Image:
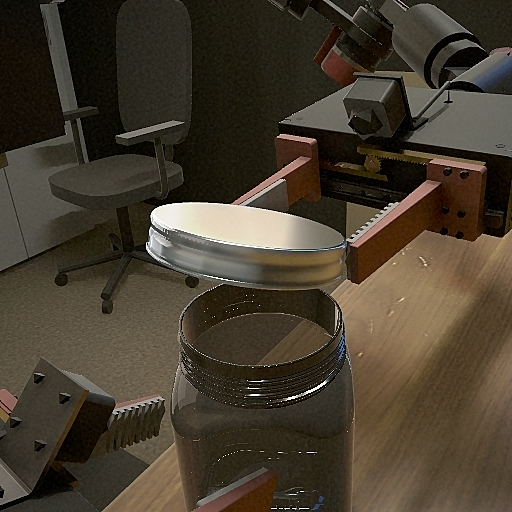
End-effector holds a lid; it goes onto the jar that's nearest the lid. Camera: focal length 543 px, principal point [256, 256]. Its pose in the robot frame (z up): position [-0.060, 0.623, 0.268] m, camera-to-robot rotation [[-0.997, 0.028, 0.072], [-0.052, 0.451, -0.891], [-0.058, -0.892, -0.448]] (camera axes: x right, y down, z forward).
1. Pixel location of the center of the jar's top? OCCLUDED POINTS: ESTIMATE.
[260, 315]

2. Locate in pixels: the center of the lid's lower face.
[244, 258]

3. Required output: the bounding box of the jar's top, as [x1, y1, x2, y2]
[178, 276, 342, 367]

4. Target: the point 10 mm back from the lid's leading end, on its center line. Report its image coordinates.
[247, 235]

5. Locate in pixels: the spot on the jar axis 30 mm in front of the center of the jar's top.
[256, 258]

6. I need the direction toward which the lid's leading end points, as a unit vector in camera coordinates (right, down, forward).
[-0.15, 0.96, 0.25]

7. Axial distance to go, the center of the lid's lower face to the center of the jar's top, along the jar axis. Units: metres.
0.0335 m

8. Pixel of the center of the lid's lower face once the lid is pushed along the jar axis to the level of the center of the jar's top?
[249, 323]

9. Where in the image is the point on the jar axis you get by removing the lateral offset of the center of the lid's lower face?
[256, 251]

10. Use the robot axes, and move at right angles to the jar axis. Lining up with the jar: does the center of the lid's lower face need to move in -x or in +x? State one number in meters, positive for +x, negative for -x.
-0.0048

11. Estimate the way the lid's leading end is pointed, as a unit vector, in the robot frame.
[0.19, 0.21, -0.96]

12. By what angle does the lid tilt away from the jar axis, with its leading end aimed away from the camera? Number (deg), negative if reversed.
-12

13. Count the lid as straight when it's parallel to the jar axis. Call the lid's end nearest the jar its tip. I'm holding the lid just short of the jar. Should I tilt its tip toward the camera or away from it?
Away from the camera.

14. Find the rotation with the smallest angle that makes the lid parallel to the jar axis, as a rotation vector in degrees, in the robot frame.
[-12, 11, 0]

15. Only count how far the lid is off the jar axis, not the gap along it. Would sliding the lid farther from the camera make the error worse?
No

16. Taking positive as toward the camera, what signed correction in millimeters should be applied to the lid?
-5.3 mm

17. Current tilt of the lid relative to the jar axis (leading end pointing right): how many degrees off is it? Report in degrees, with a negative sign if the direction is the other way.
-12

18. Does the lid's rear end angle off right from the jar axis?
Yes
